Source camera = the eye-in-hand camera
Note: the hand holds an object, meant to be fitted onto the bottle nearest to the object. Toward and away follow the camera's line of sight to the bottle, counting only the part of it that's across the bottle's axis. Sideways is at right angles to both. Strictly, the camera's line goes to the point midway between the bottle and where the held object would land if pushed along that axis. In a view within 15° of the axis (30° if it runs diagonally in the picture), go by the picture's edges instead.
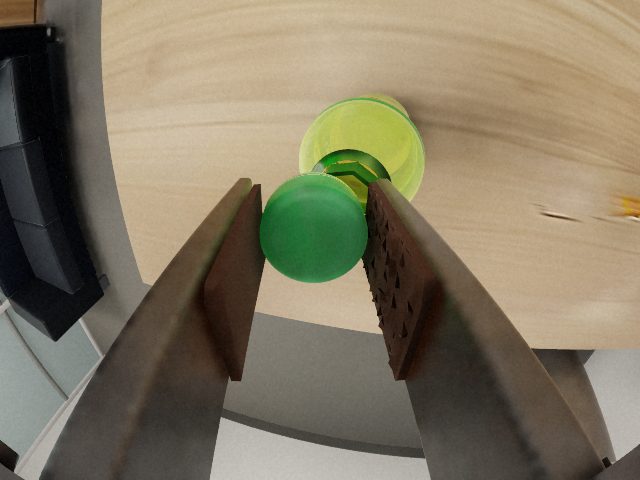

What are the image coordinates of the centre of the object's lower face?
[313, 217]
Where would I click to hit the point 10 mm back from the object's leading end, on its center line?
[313, 232]
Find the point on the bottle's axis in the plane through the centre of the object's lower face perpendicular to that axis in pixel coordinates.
[338, 218]
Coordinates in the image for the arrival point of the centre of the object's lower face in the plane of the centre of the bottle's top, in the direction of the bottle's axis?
[321, 204]
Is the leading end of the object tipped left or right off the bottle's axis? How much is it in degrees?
12° left
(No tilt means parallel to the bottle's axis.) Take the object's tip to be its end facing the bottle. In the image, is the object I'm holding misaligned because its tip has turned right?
No
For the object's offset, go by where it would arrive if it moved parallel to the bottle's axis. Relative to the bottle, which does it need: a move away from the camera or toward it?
toward
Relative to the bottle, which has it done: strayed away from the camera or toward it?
away
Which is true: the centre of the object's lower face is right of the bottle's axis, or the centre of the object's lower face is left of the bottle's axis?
Left
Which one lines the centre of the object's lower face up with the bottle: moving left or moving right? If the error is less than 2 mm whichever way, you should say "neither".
Right
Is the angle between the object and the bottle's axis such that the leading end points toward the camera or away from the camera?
Away
